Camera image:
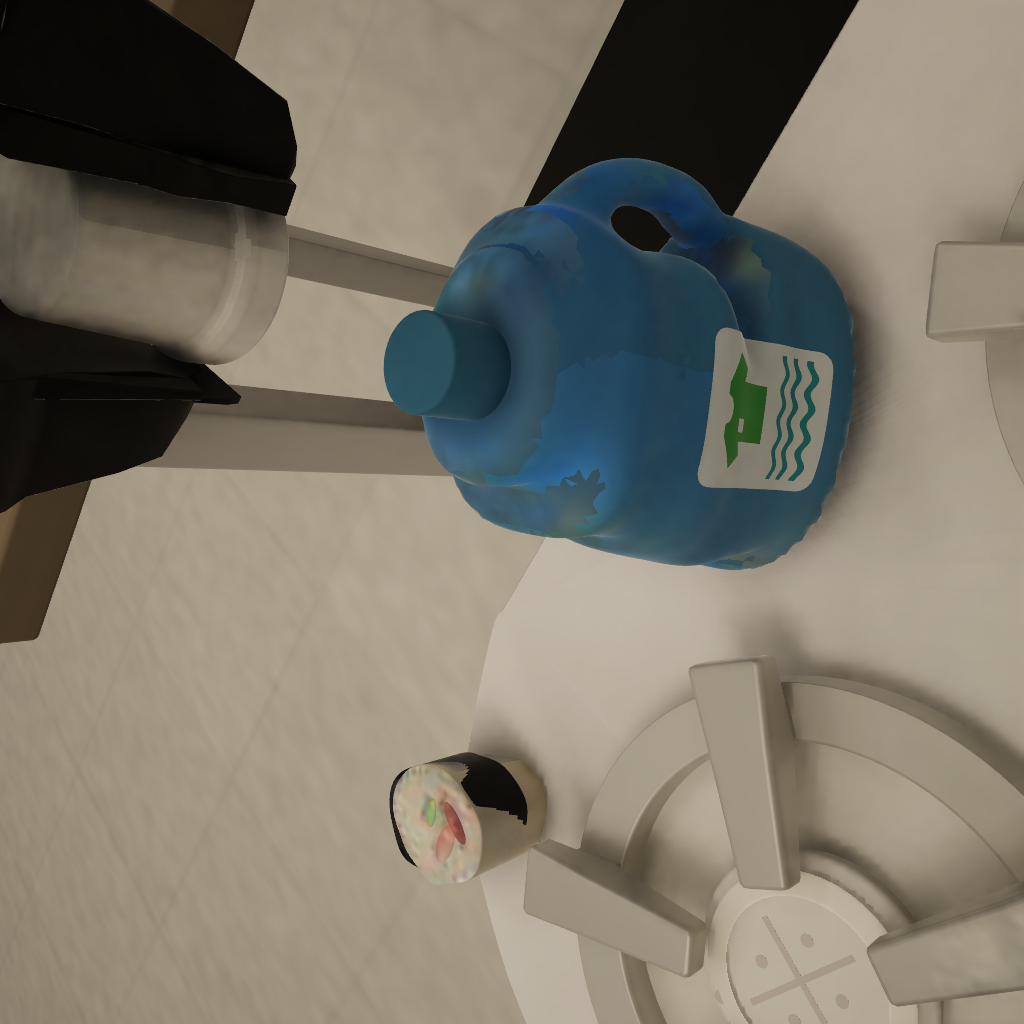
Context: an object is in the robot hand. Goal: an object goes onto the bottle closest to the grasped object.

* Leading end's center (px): (221, 261)
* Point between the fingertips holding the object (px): (225, 261)
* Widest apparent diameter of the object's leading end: 211 px
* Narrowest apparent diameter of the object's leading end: 130 px
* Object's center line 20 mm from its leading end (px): (62, 229)
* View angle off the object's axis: 53.1°
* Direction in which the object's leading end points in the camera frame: [0.59, -0.04, 0.81]
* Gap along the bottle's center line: 33 mm
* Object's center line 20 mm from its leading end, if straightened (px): (54, 225)
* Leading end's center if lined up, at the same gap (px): (218, 332)
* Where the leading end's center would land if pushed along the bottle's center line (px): (420, 303)
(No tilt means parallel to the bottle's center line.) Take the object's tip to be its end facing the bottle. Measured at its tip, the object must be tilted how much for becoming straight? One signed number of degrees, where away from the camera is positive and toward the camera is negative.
-5.5°
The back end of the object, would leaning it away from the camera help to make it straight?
Yes
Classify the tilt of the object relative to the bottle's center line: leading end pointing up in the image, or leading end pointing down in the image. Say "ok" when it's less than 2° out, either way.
ok
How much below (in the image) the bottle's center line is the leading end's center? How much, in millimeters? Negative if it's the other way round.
-8
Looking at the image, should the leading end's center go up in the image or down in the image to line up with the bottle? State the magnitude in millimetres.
Down, 8 mm
